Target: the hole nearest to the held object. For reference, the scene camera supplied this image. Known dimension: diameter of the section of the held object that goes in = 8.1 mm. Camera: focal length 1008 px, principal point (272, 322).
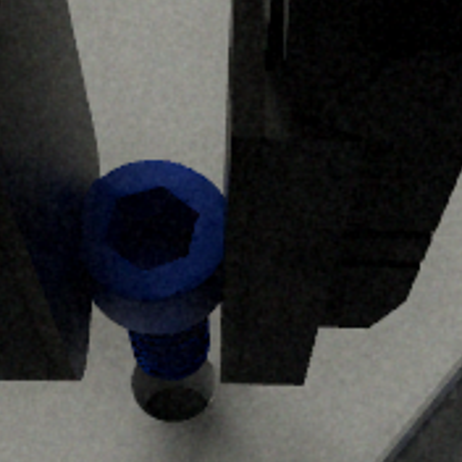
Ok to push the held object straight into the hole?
Not yet. Tilt the held object's upper end 3 degrees farther from the camera, pivoting on its leading end. Move the held object 2.0 mm closer to the camera. Then slide it straight in.
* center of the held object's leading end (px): (171, 345)
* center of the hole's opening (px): (174, 381)
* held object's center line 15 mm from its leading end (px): (162, 290)
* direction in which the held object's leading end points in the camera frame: [-0.04, 0.35, 0.93]

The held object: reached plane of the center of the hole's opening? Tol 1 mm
no
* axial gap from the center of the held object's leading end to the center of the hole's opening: 5.8 mm
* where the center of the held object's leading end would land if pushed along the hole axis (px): (173, 364)
